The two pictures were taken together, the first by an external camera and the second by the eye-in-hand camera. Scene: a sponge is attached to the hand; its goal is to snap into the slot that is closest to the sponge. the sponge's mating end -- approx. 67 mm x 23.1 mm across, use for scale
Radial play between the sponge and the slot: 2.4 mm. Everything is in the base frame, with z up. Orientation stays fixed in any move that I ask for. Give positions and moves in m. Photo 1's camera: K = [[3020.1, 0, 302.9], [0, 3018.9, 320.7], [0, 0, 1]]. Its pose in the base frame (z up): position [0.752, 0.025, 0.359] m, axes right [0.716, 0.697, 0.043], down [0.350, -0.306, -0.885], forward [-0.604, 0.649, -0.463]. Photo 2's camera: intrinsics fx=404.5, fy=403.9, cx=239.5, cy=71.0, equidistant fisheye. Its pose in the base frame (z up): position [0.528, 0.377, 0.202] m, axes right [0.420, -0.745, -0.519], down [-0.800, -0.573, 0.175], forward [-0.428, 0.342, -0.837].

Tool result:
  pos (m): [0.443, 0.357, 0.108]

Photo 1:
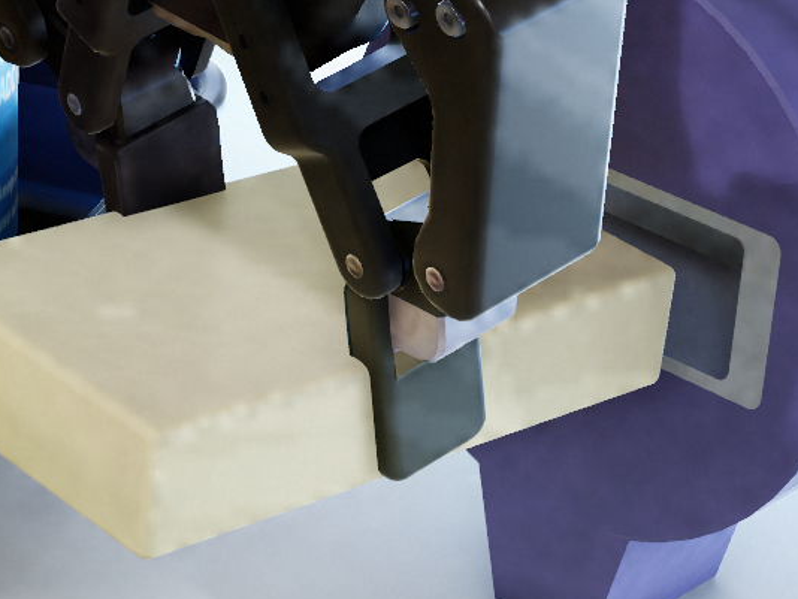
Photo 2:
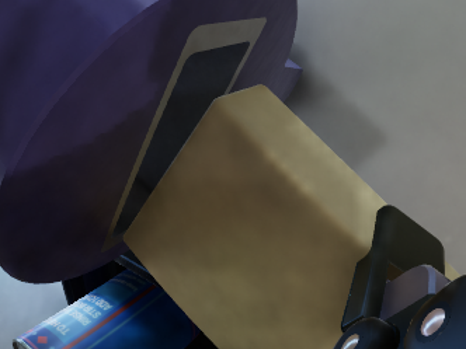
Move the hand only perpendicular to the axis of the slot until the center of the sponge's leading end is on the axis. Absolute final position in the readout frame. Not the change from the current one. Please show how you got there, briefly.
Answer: Now at [0.443, 0.357, 0.108]
Move by [0.005, 0.000, 0.003]
x: 0.443 + 0.005 = 0.448
y: 0.357 + 0.000 = 0.357
z: 0.108 + 0.003 = 0.111
Answer: [0.448, 0.357, 0.111]
